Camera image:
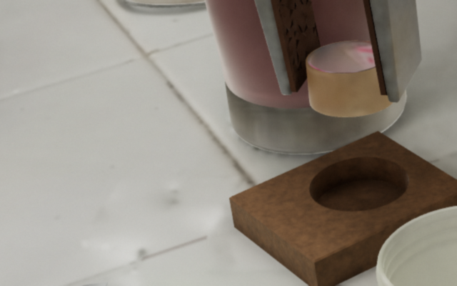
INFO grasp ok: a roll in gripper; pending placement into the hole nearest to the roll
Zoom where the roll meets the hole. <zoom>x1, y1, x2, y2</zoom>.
<zoom>217, 0, 457, 240</zoom>
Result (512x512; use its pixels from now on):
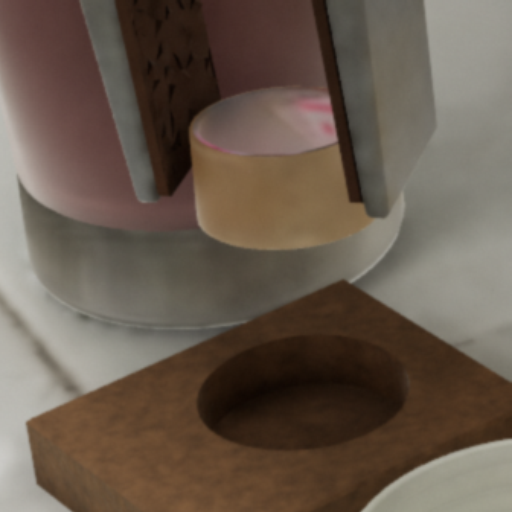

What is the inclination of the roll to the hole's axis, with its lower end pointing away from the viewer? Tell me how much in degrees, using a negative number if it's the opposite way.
-3.9

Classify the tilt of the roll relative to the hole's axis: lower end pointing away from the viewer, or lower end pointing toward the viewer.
Toward

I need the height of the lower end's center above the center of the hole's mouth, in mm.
33.4 mm

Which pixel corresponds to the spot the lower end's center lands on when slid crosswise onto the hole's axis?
[282, 221]

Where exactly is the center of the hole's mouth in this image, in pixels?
[304, 390]

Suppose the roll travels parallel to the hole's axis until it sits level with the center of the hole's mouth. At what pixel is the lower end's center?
[314, 377]

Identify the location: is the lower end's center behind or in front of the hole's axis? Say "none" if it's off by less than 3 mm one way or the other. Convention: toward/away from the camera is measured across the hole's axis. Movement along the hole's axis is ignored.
Behind

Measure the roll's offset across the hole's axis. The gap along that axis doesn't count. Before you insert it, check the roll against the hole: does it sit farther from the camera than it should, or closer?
Farther
